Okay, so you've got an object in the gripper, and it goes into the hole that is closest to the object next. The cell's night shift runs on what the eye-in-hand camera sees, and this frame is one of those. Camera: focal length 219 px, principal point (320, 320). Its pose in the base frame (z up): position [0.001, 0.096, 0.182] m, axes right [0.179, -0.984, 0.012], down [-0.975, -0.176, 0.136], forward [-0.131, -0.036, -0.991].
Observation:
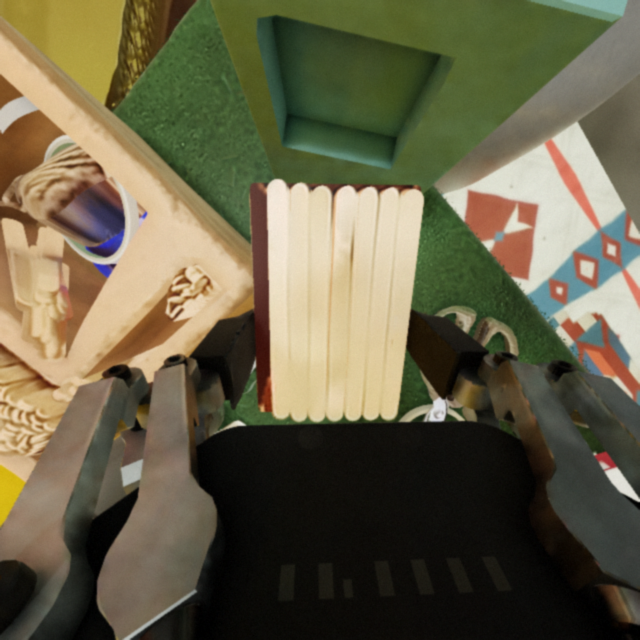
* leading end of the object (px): (330, 205)
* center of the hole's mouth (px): (343, 115)
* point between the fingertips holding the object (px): (327, 304)
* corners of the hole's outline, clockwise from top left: (250, 8), (459, 58), (390, 169), (282, 146)
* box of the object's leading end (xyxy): [243, 178, 429, 220]
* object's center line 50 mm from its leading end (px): (329, 293)
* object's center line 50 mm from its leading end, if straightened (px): (314, 292)
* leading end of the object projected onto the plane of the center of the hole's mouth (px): (344, 121)
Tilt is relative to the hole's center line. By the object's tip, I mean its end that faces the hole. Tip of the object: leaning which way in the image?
Left
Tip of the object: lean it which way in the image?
Right
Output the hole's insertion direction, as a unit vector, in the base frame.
[1.00, 0.00, 0.00]
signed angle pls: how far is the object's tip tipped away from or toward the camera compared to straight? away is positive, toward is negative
-5°
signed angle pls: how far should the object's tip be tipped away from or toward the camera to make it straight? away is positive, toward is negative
+5°
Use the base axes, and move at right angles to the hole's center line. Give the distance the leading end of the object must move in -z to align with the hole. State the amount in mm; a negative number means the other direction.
-4
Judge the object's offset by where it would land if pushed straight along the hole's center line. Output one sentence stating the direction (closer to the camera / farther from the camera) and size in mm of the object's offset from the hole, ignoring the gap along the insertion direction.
The object is 4 mm farther from the camera.
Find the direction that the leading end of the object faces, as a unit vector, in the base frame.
[0.98, 0.18, 0.09]
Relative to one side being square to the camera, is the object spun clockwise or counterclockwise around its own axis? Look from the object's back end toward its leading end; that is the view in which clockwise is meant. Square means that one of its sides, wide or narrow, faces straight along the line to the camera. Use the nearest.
clockwise
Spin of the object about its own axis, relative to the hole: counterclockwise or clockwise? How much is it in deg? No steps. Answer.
clockwise, 2°
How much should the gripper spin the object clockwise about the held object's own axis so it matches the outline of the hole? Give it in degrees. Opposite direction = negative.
-2
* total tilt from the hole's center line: 12°
